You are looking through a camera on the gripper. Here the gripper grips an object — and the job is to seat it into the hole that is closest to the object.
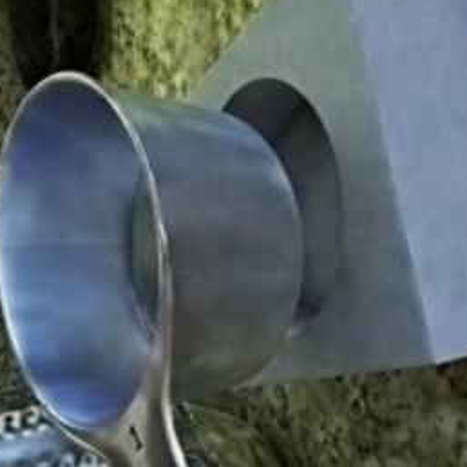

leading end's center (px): (205, 254)
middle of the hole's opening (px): (260, 213)
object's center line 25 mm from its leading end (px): (133, 257)
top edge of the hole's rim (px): (249, 82)
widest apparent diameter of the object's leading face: 273 px
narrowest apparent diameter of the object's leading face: 173 px
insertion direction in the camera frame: [0.86, -0.15, 0.49]
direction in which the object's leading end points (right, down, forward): [0.74, -0.11, 0.66]
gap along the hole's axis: 29 mm
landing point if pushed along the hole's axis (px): (285, 245)

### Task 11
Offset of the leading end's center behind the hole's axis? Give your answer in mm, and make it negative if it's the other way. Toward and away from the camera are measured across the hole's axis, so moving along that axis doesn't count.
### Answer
-13

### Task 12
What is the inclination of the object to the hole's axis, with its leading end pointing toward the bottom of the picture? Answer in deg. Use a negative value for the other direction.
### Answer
3

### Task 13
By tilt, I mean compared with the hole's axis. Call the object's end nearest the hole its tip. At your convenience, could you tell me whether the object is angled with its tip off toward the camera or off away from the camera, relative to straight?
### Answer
Away

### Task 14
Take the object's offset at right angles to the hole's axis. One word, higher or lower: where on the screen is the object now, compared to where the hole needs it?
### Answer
lower

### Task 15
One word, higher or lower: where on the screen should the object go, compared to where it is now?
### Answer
higher
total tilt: 12°
